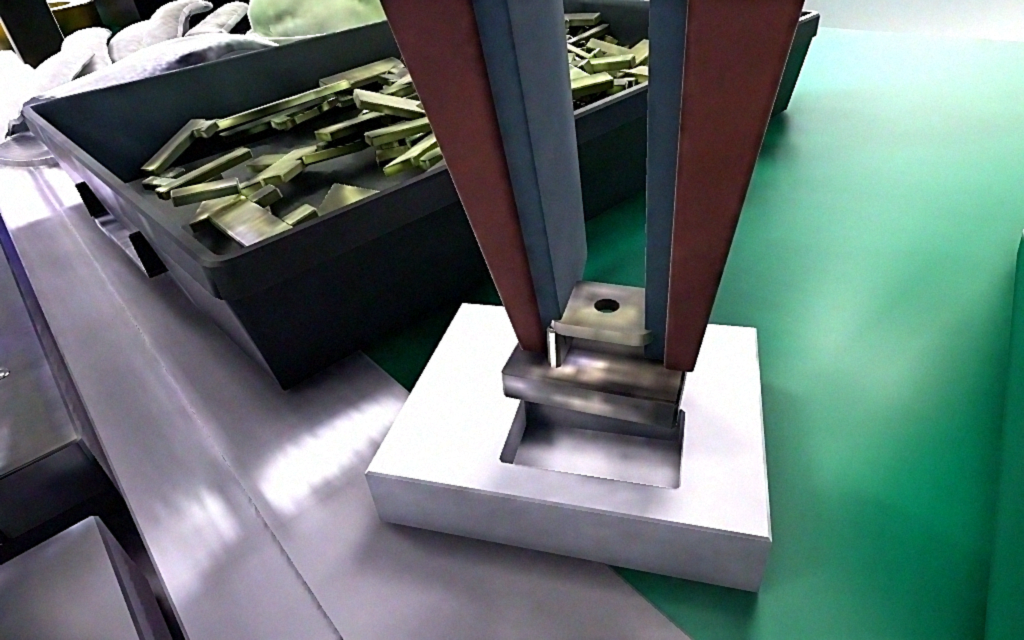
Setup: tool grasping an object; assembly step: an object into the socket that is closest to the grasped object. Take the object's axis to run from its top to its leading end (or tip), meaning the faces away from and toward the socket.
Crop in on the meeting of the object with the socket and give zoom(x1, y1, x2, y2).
zoom(420, 250, 760, 590)
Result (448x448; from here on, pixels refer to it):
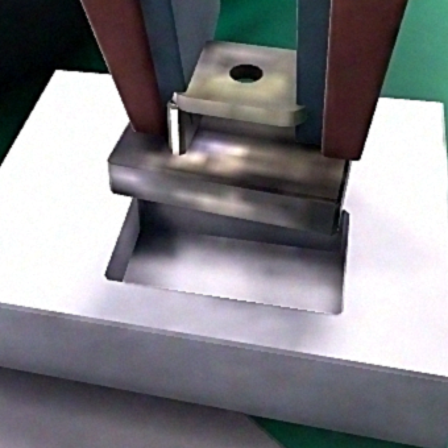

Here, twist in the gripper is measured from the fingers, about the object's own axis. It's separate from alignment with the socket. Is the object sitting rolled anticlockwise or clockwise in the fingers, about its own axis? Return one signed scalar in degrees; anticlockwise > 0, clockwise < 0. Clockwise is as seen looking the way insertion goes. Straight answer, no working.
-3.5

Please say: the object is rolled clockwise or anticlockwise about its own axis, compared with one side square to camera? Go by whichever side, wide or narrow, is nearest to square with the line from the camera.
clockwise

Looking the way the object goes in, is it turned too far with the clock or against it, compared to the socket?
With it

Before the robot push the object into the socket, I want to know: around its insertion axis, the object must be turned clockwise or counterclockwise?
Counterclockwise

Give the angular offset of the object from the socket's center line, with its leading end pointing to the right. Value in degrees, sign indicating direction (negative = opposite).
-0.7

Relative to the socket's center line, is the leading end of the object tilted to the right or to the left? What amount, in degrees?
0.7° left

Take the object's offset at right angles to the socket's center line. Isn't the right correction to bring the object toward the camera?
Yes

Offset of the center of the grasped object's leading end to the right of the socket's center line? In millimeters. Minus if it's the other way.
0

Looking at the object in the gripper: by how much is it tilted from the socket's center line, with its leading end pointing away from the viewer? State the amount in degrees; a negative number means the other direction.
-0.9

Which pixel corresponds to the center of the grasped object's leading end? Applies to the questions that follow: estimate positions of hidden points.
(233, 171)

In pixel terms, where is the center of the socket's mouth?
(229, 243)

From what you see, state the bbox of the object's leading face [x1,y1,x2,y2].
[108, 117, 354, 236]

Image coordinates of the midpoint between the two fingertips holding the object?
(254, 60)

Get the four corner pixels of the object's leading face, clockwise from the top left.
(148, 117), (354, 150), (336, 236), (108, 192)

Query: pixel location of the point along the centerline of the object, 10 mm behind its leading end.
(233, 104)

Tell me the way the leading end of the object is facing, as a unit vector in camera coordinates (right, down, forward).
[0.07, 0.82, 0.57]

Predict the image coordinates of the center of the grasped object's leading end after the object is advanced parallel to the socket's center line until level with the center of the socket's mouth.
(233, 231)
